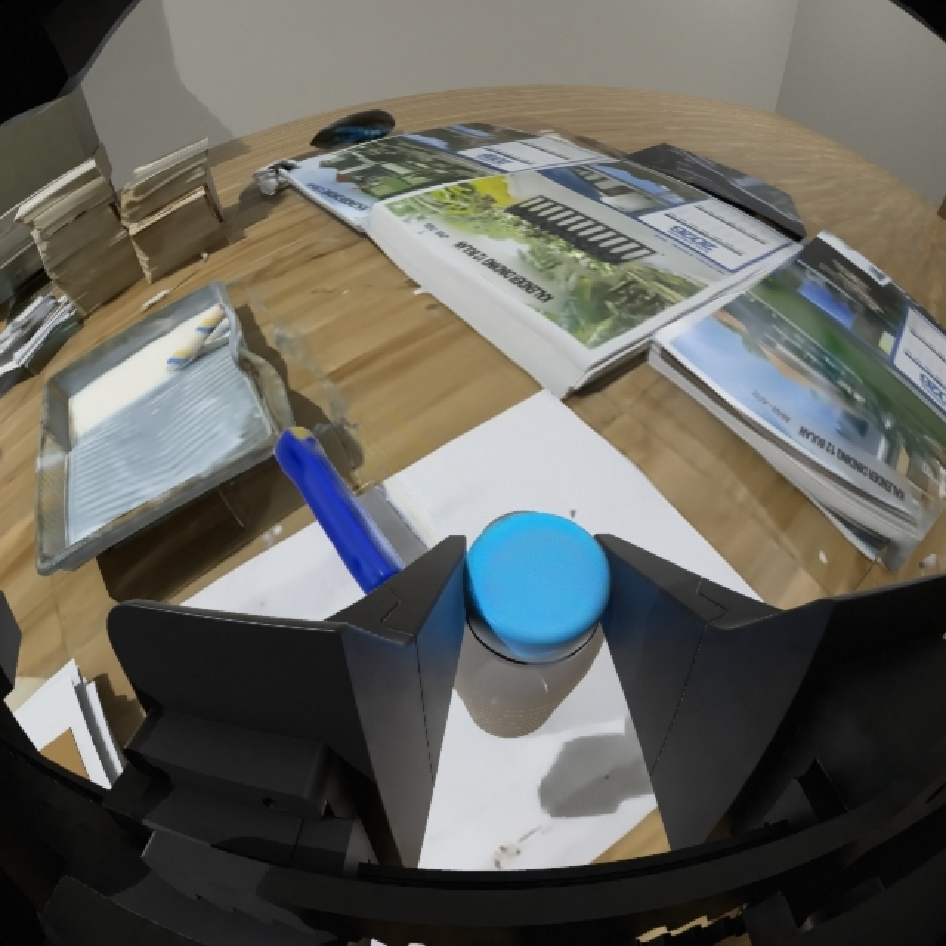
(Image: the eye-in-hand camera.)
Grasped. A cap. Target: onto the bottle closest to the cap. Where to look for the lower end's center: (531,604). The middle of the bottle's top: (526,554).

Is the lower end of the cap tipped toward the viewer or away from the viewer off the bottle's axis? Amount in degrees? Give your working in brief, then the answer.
Lower end at (531,604)
10 mm back along its center line: (536,584)
If it were straight, that would be at (536,590)
The difference has a component of 5.3 px away from the viewer
At about 4.39 px/mm, that's 5.3 / 4.39 = 1.2 mm
Its top leans asin(1.2 / 10) = 7° that way, so its lower end points toward the viewer
Answer: toward, 7°
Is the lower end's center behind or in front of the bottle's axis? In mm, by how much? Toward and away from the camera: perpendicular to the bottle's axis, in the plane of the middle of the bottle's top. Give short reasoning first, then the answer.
Lower end at (531,604), bottle at (526,554)
Gap along the axis ≈ 4.7 mm
Pushed straight on, it lands at (529,610)
Its miss has a component of 53.2 px toward the viewer
Scale that way ≈ 3.76 px/mm
Offset = 53.2 / 3.76 = 14.1 mm
Answer: in front, 14.1 mm
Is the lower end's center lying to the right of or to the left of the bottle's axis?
right
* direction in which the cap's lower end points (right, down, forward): [0.00, 0.66, 0.75]
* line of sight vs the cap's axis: 26°
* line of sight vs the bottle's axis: 24°
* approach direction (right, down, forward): [0.01, 0.56, 0.83]
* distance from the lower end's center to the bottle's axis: 14.8 mm
